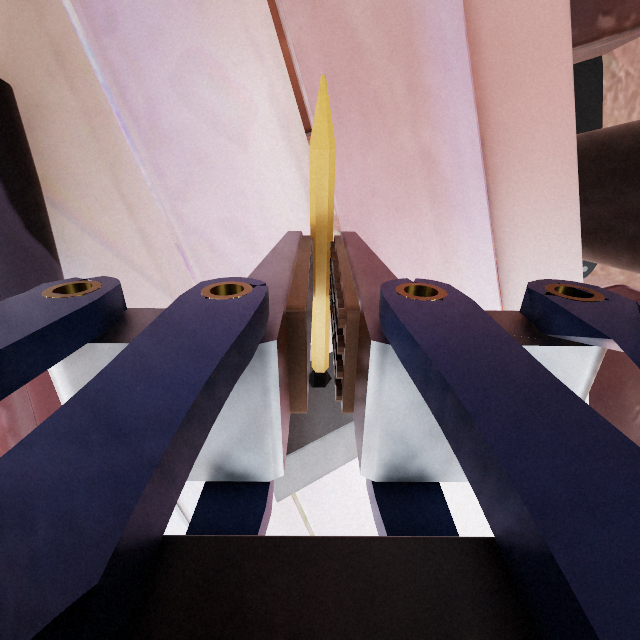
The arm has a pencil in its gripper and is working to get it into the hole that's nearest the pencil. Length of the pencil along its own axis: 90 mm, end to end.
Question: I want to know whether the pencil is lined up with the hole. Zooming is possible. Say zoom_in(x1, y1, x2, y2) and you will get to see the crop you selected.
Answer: zoom_in(270, 300, 370, 400)
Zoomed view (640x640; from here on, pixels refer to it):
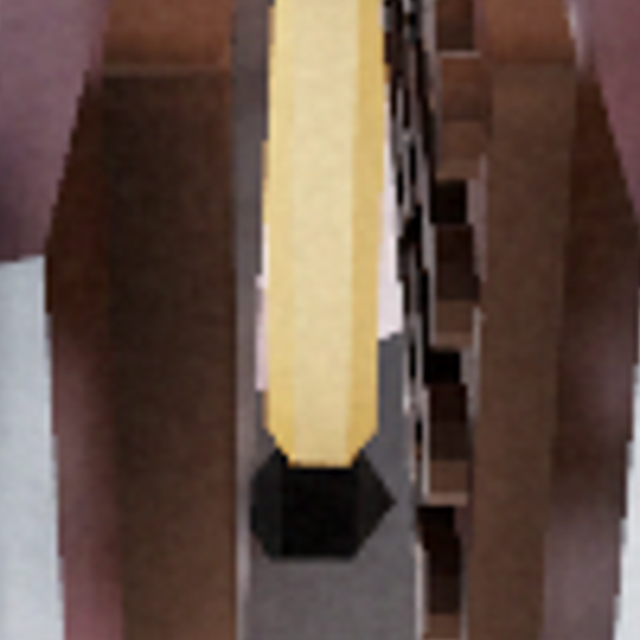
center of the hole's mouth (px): (314, 501)
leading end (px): (321, 428)
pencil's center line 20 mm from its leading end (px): (323, 169)
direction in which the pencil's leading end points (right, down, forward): [-0.01, 0.78, 0.63]
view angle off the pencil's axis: 43 degrees
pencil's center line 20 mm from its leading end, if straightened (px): (318, 205)
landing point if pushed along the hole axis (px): (321, 499)
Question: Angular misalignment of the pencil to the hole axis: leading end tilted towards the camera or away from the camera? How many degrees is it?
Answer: 8 degrees towards
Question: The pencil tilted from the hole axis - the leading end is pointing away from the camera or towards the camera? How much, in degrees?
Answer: 8 degrees towards
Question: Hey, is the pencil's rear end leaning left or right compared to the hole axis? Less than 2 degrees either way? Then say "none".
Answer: none
